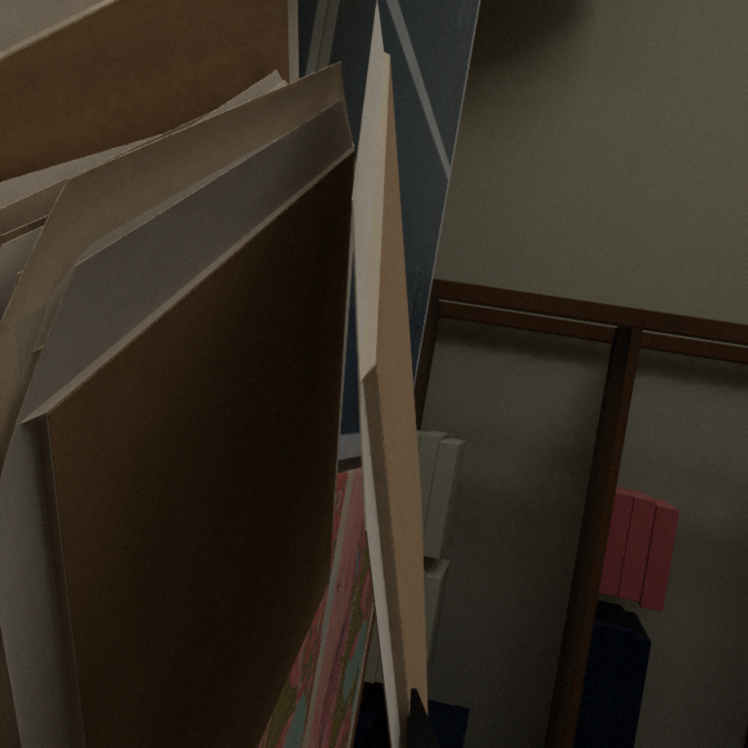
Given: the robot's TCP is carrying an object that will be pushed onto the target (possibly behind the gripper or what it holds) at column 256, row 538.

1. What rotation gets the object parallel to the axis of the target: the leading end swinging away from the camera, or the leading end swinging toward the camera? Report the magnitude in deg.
4° away
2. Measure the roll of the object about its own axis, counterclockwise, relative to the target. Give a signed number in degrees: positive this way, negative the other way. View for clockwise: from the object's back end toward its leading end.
6
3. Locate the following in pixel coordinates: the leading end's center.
(400, 469)
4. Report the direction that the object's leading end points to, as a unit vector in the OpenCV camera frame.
[-1.00, 0.06, 0.07]
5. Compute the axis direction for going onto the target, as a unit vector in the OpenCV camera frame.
[-0.97, -0.16, 0.17]
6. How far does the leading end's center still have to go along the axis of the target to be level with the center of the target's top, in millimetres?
36.6 mm
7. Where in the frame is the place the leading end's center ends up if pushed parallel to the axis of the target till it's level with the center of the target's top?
(272, 446)
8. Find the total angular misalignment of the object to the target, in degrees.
14
